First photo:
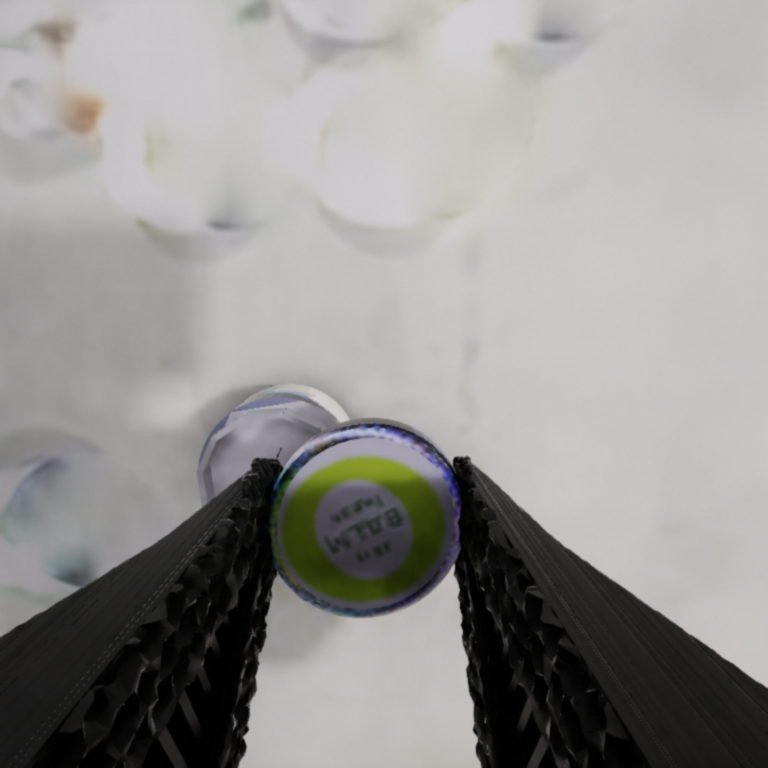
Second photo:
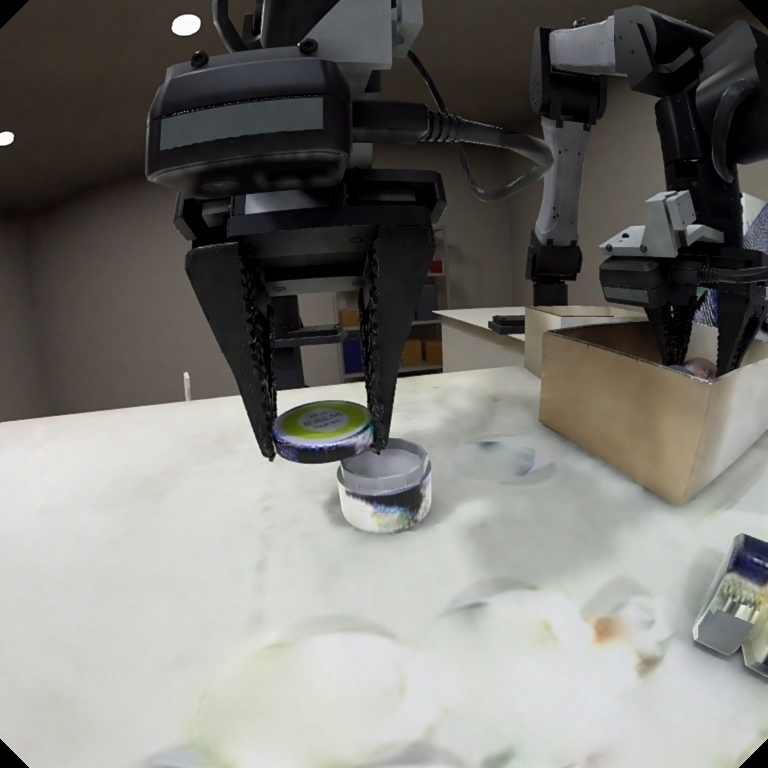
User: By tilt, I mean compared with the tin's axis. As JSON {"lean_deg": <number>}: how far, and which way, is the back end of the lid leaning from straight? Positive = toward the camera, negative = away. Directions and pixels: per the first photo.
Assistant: {"lean_deg": 4}
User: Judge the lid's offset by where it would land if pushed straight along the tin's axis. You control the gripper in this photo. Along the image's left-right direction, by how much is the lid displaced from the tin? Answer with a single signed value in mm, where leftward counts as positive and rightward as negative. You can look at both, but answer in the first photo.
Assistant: -22.1 mm
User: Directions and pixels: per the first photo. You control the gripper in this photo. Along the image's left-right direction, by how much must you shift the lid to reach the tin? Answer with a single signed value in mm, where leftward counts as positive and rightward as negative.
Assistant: +22.1 mm
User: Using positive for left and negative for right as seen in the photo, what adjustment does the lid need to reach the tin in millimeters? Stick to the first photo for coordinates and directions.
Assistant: +22.1 mm
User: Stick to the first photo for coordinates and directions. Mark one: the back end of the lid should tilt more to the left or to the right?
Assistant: right
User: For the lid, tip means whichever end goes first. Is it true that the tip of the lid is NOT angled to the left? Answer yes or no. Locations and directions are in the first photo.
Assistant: yes
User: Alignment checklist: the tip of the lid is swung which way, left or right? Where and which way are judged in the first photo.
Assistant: right
